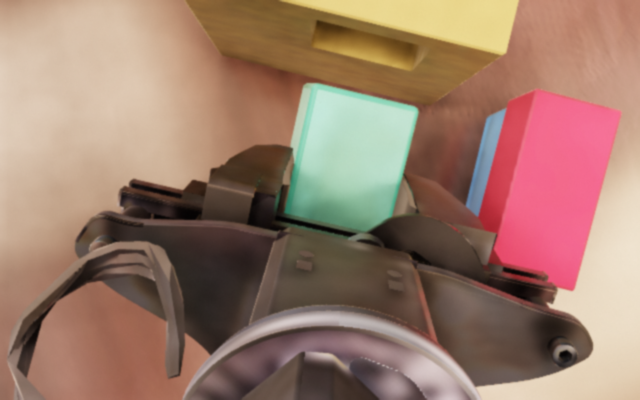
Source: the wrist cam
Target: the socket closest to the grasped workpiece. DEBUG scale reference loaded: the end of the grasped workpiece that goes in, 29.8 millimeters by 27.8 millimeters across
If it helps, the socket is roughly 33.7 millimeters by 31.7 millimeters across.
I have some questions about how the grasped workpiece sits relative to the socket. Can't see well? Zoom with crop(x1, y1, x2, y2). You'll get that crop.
crop(200, 0, 530, 330)
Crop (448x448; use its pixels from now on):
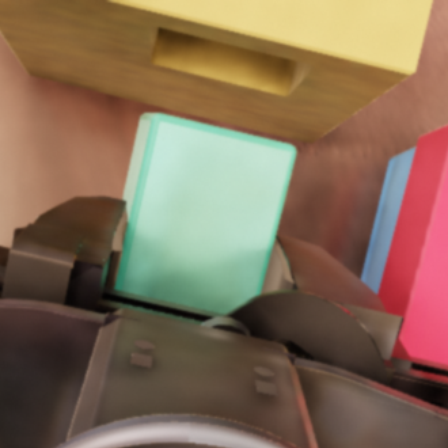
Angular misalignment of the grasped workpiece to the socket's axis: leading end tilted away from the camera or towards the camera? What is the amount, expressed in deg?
Towards, 9°
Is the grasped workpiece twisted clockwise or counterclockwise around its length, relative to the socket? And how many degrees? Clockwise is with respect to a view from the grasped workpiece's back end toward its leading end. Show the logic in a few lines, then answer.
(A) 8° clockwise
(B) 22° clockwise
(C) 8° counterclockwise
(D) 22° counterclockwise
Across its leading end, its midline runs from (147, 110) to (281, 142)
Matched to the socket, that would run from (146, 110) to (283, 143)
So it's rolled about 8° clockwise
So: A
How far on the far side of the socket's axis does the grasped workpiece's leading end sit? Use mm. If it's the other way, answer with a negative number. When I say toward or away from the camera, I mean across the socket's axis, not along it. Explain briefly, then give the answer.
Leading end at (215, 127), socket at (225, 64)
Gap along the axis ≈ 14.7 mm
Pushed straight in, it lands at (231, 58)
Its miss has a component of 6.7 px towards the camera
Scale that way ≈ 1.2 px/mm
Offset = 6.7 / 1.2 = 5.6 mm
So: -5.6
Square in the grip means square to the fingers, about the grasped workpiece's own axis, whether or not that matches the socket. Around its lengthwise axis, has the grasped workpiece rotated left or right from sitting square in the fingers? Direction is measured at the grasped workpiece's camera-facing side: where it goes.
Right
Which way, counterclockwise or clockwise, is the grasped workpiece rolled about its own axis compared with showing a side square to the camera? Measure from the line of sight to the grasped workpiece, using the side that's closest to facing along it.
Clockwise
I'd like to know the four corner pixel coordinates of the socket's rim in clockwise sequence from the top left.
(149, 24), (315, 65), (288, 97), (149, 63)
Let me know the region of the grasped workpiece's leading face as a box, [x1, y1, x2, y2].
[140, 110, 300, 146]
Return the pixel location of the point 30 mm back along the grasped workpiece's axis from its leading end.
(182, 264)
